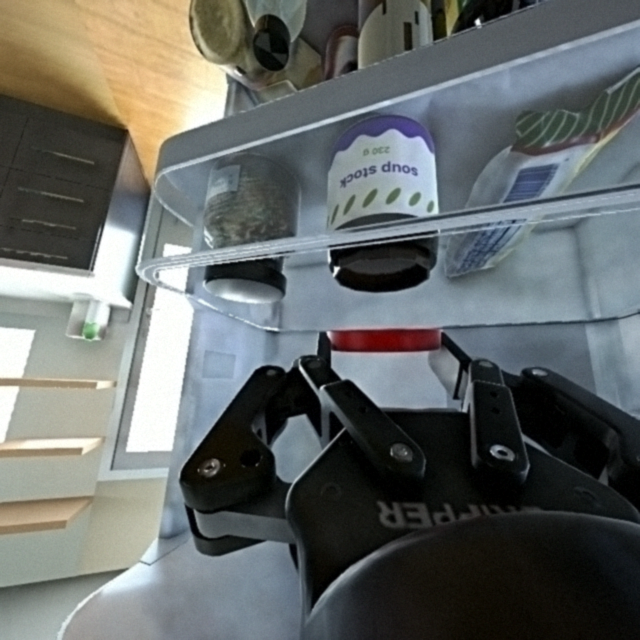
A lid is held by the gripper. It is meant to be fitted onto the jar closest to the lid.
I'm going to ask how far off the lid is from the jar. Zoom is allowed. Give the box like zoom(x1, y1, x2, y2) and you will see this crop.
zoom(300, 230, 480, 410)
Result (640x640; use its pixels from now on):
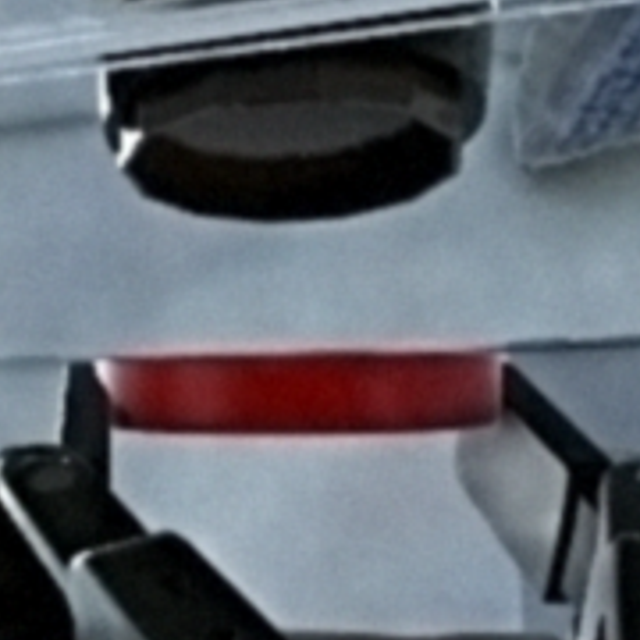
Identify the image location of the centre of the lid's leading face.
(288,356)
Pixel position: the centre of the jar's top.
(286,171)
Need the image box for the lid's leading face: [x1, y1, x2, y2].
[95, 351, 500, 360]
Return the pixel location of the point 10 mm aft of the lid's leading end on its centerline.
(290,417)
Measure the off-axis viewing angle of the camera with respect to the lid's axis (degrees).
89°
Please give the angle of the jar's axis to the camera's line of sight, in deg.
69°
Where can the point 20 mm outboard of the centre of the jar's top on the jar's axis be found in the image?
(285,283)
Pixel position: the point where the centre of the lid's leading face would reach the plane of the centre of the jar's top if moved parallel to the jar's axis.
(290,172)
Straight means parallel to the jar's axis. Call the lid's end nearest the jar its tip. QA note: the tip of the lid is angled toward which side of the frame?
Left
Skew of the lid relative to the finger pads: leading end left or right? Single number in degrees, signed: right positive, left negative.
-1
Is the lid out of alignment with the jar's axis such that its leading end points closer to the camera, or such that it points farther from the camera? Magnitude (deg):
closer, 10°
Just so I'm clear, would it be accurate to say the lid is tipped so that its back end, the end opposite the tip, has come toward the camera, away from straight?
No
